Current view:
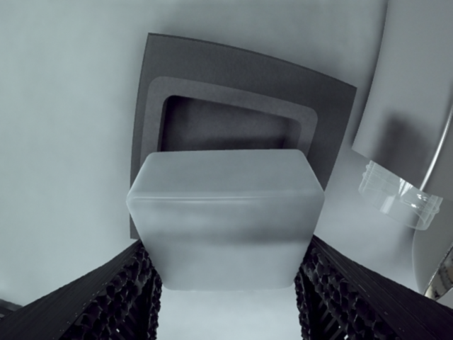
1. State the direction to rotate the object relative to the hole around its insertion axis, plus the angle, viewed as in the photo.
clockwise, 13.8°
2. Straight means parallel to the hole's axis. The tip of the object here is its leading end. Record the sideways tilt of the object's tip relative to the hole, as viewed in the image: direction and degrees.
Right, 9.1°
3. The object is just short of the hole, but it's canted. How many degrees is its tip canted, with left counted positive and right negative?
-9.1°
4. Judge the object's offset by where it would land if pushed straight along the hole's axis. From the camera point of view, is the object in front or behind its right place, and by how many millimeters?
Behind, 12.8 mm
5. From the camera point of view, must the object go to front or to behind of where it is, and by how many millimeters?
To front, 12.8 mm
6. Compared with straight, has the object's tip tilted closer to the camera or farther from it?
Closer to the camera.
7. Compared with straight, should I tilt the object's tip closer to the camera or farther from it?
Farther from the camera.
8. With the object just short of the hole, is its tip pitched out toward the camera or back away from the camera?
Out toward the camera
